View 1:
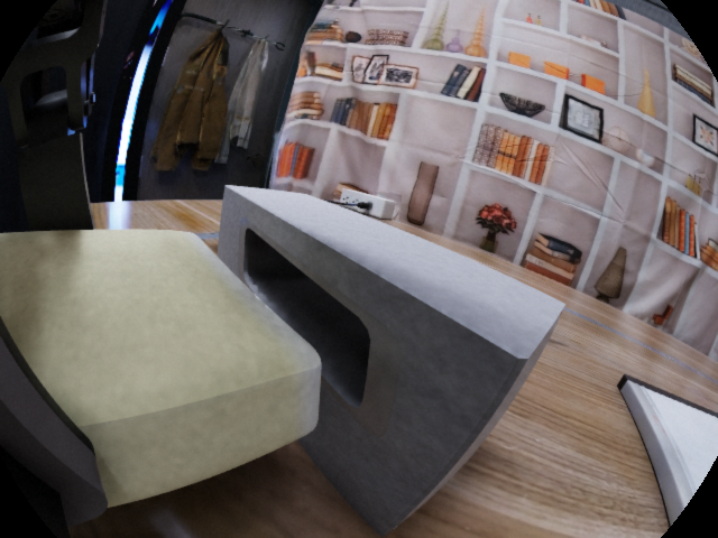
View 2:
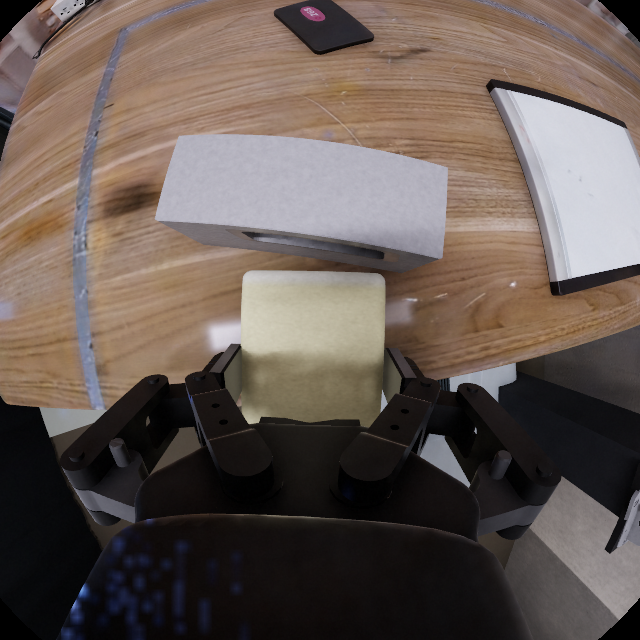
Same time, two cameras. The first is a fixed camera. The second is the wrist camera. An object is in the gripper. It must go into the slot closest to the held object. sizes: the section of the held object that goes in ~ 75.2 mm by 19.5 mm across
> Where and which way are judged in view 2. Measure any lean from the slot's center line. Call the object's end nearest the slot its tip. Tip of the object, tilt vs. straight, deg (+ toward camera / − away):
-4°
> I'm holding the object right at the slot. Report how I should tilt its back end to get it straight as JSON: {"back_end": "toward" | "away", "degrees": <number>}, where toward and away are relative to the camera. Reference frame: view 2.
{"back_end": "away", "degrees": 4}
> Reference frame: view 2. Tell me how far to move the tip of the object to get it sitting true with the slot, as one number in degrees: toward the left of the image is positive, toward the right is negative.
-7°
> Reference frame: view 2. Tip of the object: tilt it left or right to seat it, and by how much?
Right by 7°
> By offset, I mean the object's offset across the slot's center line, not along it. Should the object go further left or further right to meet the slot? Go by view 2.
left
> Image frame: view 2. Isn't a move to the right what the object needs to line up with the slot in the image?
No
